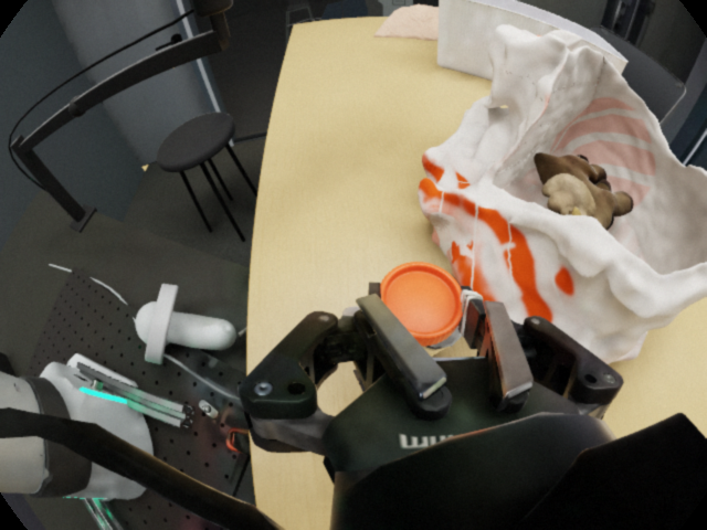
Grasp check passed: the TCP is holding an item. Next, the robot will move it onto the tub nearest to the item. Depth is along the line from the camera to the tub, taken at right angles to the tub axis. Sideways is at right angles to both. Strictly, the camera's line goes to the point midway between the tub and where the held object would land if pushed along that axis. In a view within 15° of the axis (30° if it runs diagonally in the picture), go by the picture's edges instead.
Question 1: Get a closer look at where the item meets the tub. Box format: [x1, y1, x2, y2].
[300, 210, 490, 400]
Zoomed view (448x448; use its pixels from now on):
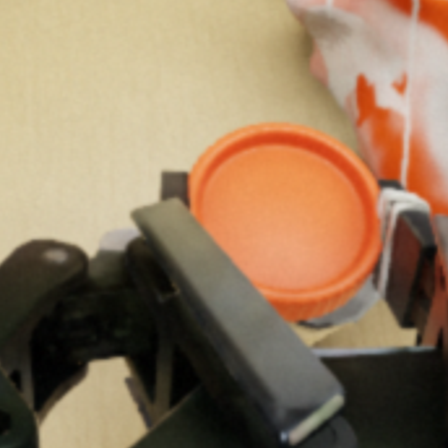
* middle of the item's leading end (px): [280, 225]
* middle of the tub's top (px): [317, 249]
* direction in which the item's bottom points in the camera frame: [0.01, 0.59, 0.81]
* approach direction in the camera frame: [0.05, 0.49, 0.87]
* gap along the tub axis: 17.4 mm
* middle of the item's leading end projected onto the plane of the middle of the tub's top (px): [270, 248]
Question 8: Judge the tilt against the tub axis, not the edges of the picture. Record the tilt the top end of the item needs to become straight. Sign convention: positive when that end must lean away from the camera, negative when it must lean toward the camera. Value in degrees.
-7°
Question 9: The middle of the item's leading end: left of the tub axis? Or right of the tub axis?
left
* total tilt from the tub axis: 7 degrees
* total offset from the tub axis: 13.3 mm
